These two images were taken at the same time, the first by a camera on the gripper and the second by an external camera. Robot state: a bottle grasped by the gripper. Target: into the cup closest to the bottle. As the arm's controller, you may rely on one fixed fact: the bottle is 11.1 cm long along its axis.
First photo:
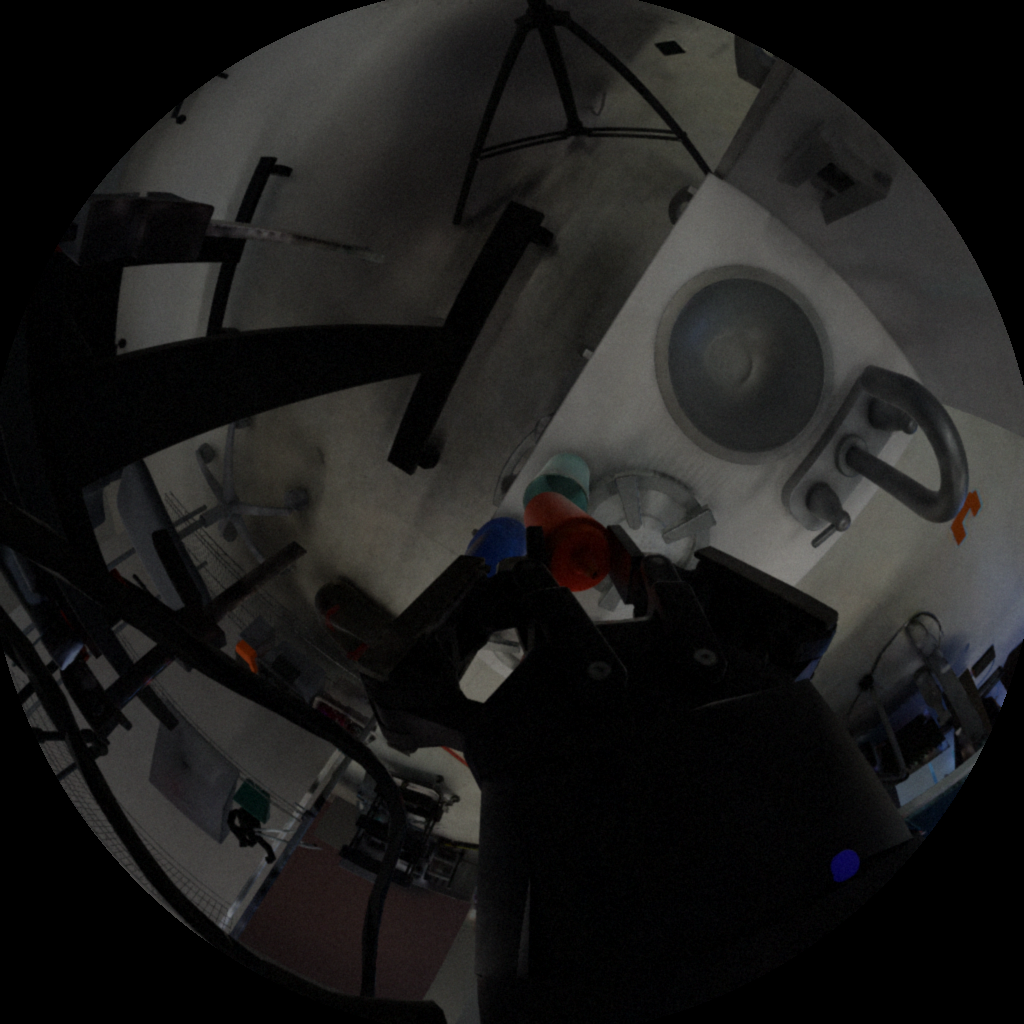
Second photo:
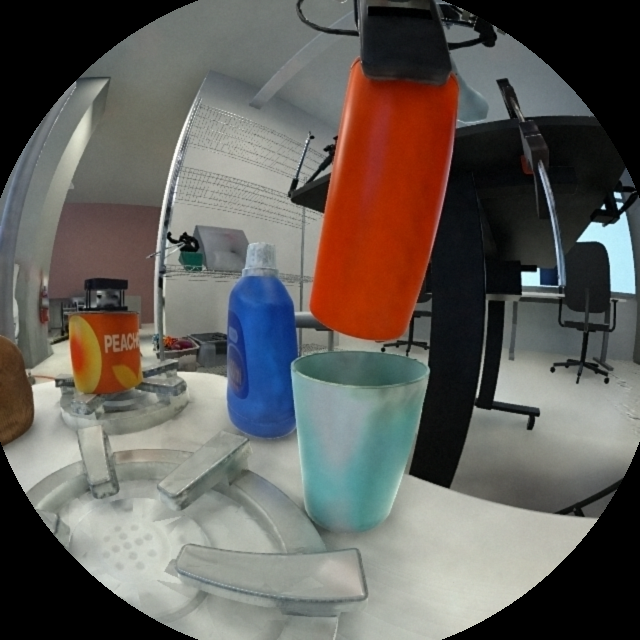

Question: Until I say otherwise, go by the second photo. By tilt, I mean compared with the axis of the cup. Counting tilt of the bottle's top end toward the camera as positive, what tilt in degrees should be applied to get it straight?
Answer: -20°
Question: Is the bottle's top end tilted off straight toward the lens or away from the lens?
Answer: Toward the lens, 20 degrees.
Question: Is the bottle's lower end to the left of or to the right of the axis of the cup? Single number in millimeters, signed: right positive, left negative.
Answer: -1.4
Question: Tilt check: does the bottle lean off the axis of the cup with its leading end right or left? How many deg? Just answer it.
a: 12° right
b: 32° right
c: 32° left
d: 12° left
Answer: d
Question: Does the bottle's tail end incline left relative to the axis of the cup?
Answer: No
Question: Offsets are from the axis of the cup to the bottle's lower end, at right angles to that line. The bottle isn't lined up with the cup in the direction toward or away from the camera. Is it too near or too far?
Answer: Too far
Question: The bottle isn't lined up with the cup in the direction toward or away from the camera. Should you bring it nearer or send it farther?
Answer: Nearer
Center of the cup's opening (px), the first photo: (555, 504)
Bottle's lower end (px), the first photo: (549, 516)
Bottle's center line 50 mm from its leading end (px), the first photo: (563, 536)
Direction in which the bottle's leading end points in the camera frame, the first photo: [-0.06, -0.19, 0.98]
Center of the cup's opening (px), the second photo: (360, 363)
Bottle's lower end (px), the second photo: (358, 315)
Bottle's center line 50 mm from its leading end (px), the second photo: (391, 166)
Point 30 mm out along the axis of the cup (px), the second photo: (363, 274)
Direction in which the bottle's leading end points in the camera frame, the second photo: [-0.17, 0.89, 0.43]
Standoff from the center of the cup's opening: 16.3 mm
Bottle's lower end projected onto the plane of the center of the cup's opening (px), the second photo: (356, 362)
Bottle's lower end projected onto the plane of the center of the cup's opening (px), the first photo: (553, 506)
